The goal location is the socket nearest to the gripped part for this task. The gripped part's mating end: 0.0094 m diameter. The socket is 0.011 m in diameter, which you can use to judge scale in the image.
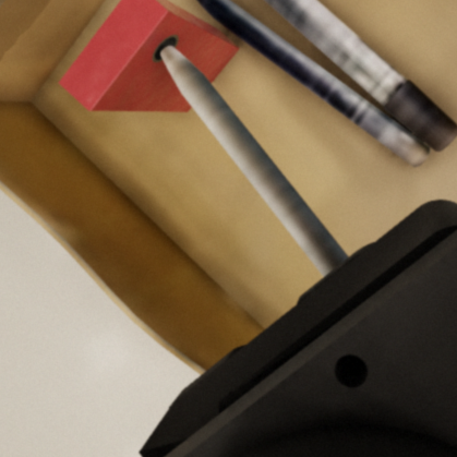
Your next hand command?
Swing the gripped part's back end 9 deg up in the image and 7 deg farther from the camera, pivoting on its leading end. Shift the gripped part 4 mm farther from the camera. Then push it straight in.
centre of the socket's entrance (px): [165, 48]
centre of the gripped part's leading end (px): [166, 51]
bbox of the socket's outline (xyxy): [154, 37, 176, 59]
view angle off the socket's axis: 67 deg
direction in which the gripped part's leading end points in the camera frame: [-0.62, -0.76, 0.18]
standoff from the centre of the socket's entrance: 3 mm
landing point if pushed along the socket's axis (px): [162, 46]
